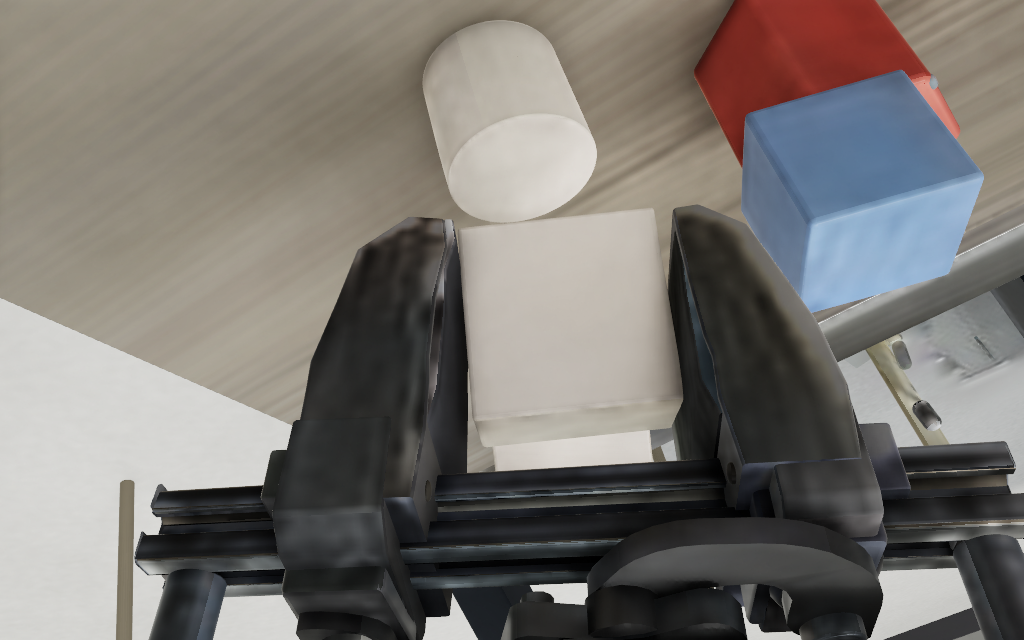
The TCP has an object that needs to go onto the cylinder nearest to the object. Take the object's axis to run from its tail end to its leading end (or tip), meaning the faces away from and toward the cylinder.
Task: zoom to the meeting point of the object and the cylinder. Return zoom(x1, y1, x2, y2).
zoom(290, 30, 810, 550)
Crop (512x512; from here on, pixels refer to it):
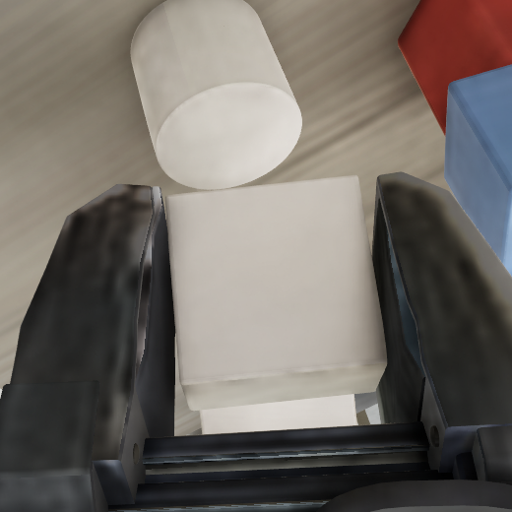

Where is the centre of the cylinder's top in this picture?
x=230, y=140

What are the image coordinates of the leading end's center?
x=262, y=265

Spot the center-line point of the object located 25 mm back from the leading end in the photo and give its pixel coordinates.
x=279, y=401

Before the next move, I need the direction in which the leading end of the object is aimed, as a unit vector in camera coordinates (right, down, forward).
[-0.09, -0.92, 0.37]

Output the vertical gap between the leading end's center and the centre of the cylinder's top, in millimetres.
31.4 mm

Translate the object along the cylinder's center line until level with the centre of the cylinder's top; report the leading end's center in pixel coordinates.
x=222, y=144

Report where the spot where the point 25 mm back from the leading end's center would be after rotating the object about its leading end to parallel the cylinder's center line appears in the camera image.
x=302, y=383

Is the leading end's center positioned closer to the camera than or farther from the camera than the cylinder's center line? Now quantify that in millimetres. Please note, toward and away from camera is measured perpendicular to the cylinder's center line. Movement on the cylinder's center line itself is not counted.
farther, 0.2 mm

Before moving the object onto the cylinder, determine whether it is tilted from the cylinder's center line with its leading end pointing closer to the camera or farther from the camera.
closer

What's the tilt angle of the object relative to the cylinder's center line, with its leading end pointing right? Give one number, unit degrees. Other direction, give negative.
+11

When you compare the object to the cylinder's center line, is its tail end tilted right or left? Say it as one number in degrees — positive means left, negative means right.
+11

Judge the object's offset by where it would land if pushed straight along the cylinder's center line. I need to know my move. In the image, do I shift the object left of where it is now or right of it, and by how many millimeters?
Right of it, 1.8 mm

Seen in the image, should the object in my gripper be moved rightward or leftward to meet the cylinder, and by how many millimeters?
Rightward, 1.8 mm

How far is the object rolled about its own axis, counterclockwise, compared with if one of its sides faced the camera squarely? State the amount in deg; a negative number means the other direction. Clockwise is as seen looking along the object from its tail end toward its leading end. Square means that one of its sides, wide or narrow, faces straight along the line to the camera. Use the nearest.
-2
